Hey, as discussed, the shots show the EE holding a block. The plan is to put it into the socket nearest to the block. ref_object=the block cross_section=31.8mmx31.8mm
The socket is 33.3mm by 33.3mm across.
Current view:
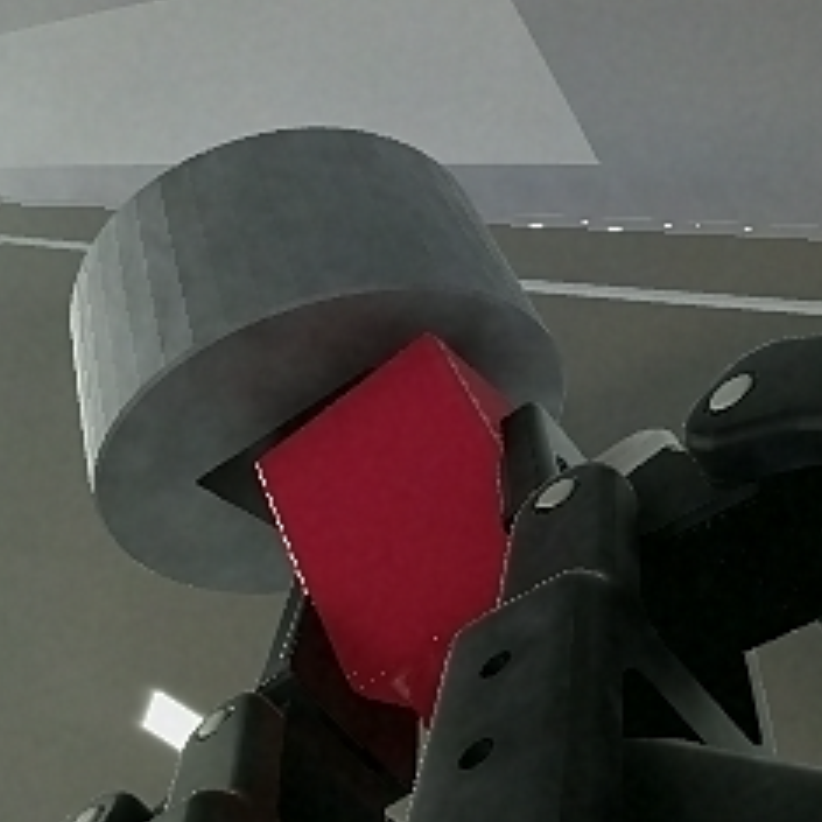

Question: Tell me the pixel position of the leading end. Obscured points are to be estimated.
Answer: (396, 439)

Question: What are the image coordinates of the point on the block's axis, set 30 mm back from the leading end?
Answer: (482, 604)

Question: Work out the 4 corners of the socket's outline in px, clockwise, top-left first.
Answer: (192, 482), (371, 365), (474, 451), (316, 548)

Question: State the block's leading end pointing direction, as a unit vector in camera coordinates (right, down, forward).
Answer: [-0.40, -0.61, 0.68]

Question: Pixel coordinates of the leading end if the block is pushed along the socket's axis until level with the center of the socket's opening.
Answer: (388, 419)

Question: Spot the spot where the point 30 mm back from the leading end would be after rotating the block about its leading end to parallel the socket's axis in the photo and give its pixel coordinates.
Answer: (468, 611)

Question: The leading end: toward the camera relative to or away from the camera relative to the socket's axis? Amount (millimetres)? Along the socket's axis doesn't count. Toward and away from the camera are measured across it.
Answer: Toward, 7.9 mm

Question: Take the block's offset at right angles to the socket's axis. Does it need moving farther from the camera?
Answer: Yes.

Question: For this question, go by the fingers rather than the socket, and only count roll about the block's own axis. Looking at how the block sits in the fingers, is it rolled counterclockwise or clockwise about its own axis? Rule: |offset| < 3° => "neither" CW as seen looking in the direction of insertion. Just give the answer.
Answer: neither

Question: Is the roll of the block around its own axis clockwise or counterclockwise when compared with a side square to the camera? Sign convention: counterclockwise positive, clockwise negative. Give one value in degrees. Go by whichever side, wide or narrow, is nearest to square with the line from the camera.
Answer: 17

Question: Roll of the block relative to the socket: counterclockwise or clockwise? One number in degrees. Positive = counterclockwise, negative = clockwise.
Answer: 1

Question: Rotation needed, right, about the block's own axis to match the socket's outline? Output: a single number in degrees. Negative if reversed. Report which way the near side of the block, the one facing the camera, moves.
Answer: 1
